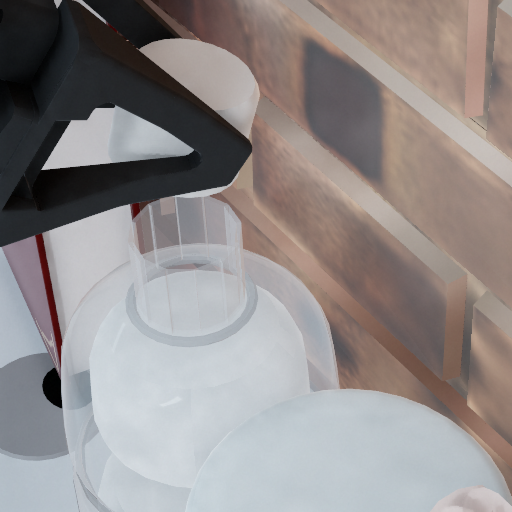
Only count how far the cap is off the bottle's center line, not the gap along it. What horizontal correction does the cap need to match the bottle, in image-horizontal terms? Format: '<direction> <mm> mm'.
right 0.7 mm
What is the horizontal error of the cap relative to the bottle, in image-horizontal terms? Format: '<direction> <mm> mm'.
left 0.7 mm
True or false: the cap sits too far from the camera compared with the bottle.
True
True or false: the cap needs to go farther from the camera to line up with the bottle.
False
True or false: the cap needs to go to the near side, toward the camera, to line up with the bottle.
True
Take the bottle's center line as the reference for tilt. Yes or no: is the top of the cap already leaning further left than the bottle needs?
no
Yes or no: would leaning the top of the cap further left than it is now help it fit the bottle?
yes
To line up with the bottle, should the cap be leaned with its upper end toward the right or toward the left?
Its upper end should be leaned toward the left.
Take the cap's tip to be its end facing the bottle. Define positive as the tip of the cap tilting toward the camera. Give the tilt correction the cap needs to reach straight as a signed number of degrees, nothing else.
-2
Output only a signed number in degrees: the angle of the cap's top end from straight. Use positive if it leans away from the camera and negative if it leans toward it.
2
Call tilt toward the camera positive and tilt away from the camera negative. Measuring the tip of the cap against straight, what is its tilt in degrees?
+2°
